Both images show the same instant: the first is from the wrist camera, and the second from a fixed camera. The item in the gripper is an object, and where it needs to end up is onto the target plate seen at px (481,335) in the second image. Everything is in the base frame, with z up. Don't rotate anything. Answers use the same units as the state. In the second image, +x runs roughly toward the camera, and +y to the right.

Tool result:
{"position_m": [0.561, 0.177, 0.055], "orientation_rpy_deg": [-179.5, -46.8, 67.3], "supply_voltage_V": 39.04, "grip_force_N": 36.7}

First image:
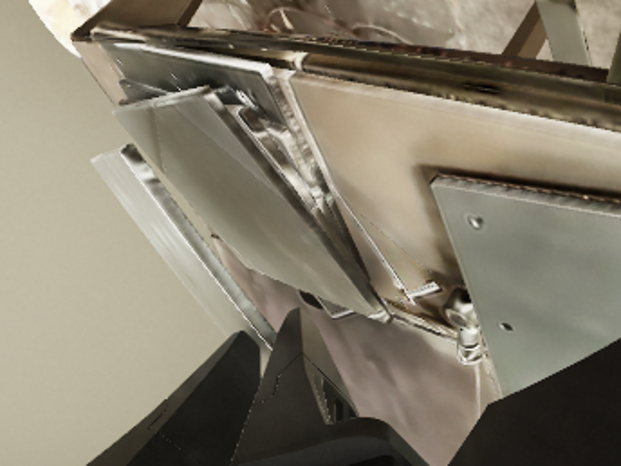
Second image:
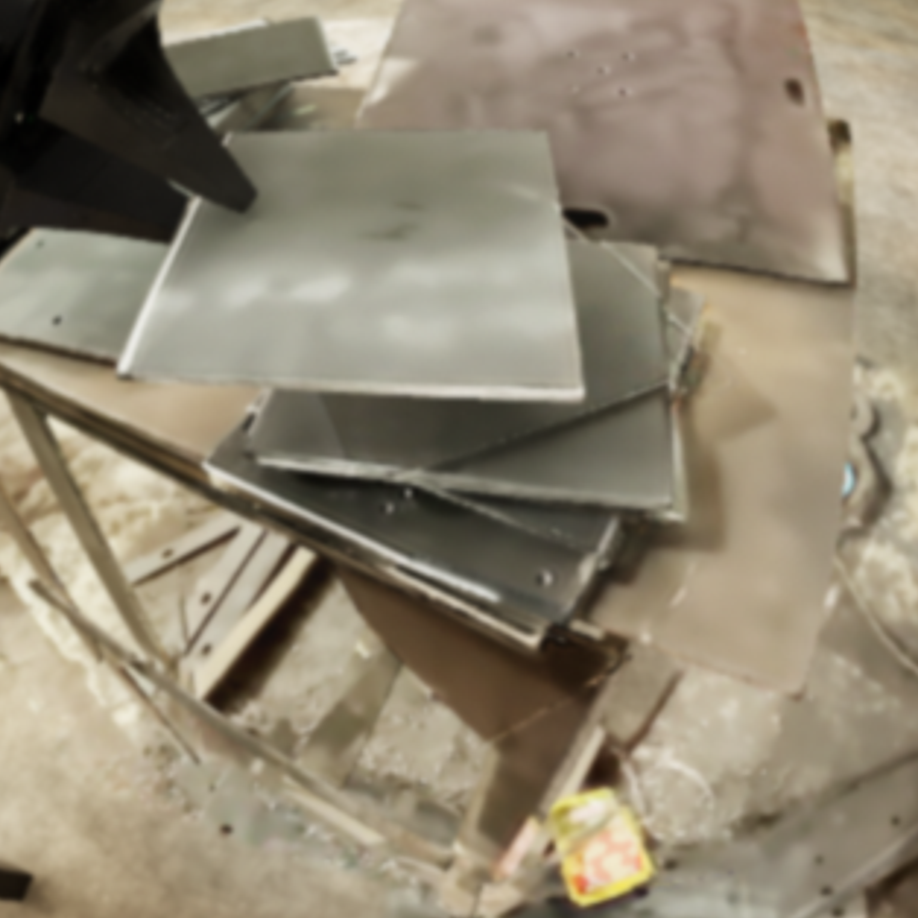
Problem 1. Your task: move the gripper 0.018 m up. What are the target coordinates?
[0.561, 0.177, 0.073]
